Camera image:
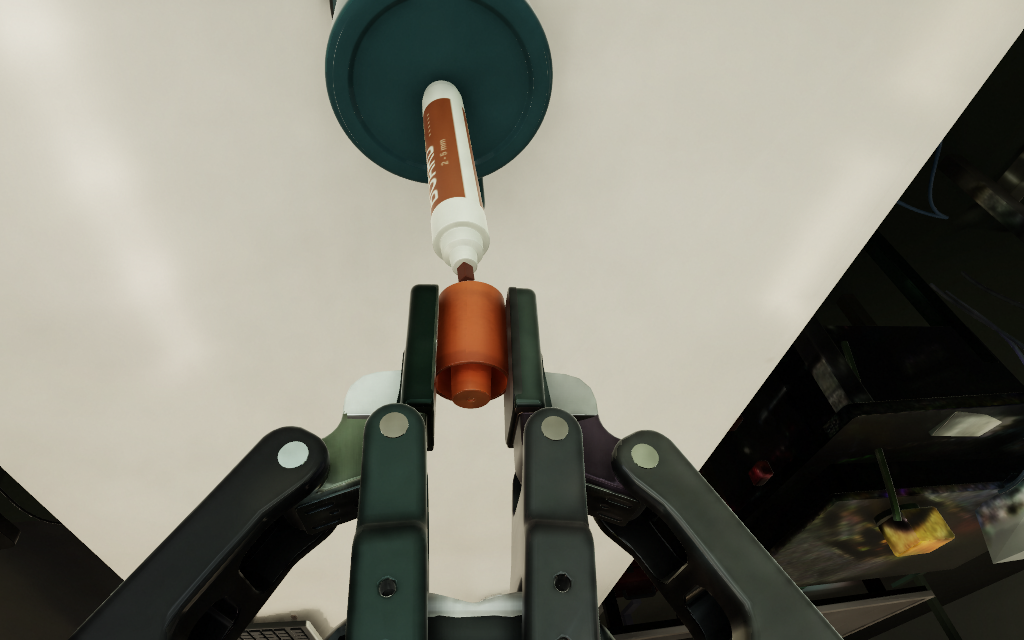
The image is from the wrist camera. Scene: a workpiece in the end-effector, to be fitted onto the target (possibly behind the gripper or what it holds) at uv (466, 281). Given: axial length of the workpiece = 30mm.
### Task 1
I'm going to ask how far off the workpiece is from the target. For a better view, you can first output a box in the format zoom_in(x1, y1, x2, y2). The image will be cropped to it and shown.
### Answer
zoom_in(390, 240, 550, 400)
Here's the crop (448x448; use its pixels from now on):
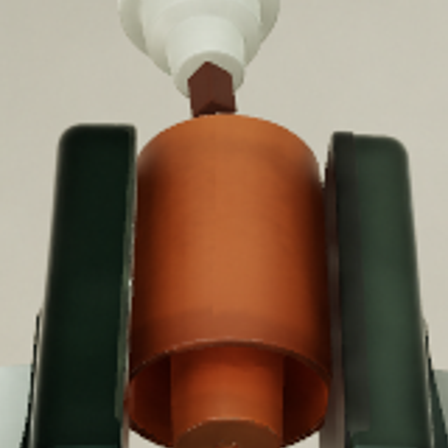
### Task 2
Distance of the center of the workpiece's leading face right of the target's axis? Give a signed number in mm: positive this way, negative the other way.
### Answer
0
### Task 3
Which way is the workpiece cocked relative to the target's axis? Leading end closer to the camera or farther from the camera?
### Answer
Closer
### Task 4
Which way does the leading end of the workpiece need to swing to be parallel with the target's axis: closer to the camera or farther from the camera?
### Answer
Farther
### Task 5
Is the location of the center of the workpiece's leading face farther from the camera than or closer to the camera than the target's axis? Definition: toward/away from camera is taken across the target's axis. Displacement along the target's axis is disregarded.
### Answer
Closer
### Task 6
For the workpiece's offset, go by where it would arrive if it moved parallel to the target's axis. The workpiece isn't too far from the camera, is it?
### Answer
No, it isn't.
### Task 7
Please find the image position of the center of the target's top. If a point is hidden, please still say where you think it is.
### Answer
(214, 116)
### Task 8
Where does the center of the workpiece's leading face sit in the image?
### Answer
(226, 174)
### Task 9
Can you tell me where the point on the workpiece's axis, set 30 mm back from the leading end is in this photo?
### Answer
(227, 445)
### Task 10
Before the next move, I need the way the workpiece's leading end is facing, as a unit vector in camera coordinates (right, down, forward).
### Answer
[-0.05, -0.79, 0.61]
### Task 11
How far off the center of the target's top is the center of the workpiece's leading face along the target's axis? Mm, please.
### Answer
12 mm
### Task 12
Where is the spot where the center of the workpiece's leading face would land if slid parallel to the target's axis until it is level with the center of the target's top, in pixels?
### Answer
(215, 92)
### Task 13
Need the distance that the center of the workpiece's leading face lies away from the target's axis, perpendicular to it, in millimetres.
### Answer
3 mm
